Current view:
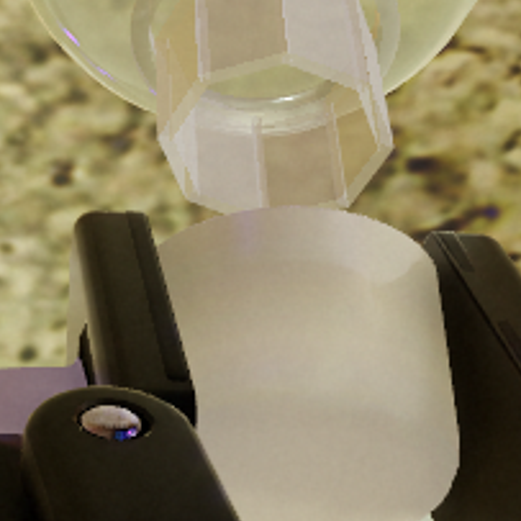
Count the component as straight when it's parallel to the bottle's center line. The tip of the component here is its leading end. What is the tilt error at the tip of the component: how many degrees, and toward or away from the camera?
11° toward the camera

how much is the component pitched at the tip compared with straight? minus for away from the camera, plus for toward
+11°

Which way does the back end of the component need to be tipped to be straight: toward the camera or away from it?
The back end needs to be tipped toward the camera.

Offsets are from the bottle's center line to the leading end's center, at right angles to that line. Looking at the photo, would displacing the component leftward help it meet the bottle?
No

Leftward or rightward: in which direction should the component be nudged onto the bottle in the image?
Rightward

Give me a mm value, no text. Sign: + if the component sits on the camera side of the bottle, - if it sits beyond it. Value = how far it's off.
-2.6

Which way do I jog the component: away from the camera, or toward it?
toward
